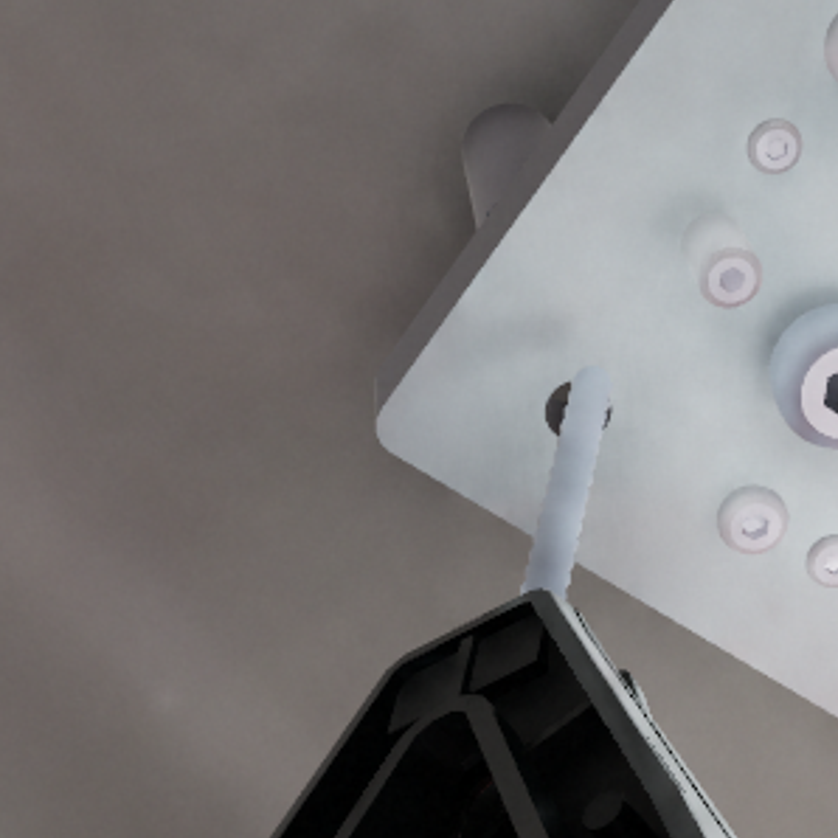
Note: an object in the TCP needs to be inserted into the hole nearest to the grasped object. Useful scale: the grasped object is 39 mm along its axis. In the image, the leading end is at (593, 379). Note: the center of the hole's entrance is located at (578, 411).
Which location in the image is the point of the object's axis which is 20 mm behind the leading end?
(555, 543)
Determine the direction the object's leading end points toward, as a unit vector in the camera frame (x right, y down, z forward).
[0.12, -0.67, 0.74]
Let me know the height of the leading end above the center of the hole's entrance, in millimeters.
8.3 mm
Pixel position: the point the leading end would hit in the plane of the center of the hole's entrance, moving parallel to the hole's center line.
(582, 342)
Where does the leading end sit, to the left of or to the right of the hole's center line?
right
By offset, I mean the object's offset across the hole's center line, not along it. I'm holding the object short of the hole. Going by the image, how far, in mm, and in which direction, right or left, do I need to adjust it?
2.0 mm, left
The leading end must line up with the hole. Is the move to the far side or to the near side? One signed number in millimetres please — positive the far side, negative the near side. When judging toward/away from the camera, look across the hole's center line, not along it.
6.2
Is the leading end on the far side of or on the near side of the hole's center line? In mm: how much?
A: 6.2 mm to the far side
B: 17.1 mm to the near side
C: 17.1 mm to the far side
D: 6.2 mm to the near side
D
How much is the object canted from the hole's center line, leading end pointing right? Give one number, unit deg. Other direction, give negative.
19
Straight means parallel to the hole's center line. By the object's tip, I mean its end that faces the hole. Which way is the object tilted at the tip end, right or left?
Right
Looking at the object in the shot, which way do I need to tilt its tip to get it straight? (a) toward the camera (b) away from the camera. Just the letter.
b
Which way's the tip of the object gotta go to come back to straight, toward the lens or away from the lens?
Away
